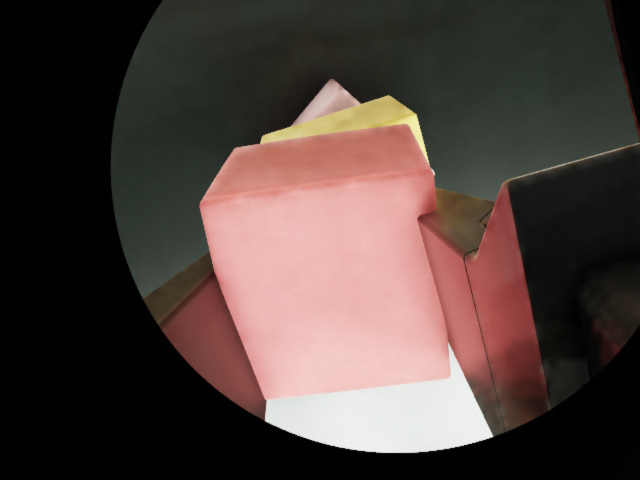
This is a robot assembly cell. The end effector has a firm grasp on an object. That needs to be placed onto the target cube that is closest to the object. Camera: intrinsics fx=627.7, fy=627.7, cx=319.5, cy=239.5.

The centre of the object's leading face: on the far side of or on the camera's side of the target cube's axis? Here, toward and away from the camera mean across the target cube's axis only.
camera's side

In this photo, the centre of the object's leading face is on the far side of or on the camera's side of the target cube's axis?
camera's side

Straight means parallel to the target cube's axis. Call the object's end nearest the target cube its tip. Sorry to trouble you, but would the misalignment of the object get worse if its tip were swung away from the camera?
No

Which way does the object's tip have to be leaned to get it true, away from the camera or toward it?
Away

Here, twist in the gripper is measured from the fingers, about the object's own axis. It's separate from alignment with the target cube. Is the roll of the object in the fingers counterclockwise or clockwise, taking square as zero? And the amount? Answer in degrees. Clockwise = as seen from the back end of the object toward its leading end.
clockwise, 9°

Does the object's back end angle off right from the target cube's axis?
no

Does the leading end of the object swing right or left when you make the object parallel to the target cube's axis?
left

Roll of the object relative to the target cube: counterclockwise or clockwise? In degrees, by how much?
clockwise, 9°

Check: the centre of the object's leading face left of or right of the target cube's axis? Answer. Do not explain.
left

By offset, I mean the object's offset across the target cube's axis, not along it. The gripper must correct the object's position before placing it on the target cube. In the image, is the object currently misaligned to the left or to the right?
To the left

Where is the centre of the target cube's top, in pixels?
(358, 214)

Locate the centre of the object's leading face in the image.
(332, 219)

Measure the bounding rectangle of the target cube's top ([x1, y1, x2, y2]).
[253, 110, 455, 308]

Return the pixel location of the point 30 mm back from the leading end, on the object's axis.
(330, 283)

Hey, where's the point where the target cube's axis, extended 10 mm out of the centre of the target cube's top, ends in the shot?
(363, 228)

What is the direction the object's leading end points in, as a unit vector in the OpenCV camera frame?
[0.02, -0.38, 0.93]

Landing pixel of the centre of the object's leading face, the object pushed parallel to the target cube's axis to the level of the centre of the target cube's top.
(330, 214)

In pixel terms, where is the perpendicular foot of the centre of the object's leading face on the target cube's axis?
(360, 219)
